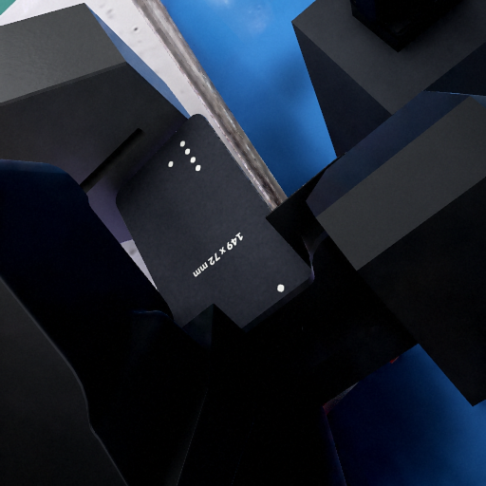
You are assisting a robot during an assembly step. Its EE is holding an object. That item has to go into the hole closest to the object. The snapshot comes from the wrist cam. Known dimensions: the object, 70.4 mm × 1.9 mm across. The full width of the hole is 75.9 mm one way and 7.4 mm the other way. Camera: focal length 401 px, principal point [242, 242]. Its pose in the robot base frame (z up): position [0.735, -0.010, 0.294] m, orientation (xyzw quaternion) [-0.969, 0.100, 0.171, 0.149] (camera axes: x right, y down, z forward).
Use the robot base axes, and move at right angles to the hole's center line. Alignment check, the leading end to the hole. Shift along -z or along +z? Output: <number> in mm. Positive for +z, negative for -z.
14
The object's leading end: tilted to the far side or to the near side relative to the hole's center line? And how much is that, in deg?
near side, 1 deg
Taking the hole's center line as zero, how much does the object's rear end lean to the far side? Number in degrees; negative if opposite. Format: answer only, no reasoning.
1
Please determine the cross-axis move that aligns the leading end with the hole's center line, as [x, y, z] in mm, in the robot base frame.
[-29.1, -13.5, 14.0]
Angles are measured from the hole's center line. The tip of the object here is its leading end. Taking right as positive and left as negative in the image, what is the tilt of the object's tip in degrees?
2°
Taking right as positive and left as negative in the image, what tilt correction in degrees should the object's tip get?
-2°
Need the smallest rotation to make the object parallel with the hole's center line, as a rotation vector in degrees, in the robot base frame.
[0, 0, 2]
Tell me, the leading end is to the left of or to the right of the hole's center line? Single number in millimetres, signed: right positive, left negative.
35
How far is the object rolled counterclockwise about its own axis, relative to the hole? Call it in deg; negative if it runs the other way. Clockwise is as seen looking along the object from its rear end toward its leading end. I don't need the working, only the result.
6
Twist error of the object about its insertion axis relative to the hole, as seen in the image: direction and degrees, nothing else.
counterclockwise 6°
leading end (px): [154, 155]
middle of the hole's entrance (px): [91, 180]
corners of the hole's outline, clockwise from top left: [38, 224], [138, 127], [147, 134], [49, 228]
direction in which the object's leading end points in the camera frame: [-0.49, -0.77, 0.42]
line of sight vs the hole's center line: 47 deg
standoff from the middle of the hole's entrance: 2 mm
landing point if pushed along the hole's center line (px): [152, 153]
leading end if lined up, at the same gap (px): [93, 182]
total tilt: 2 deg
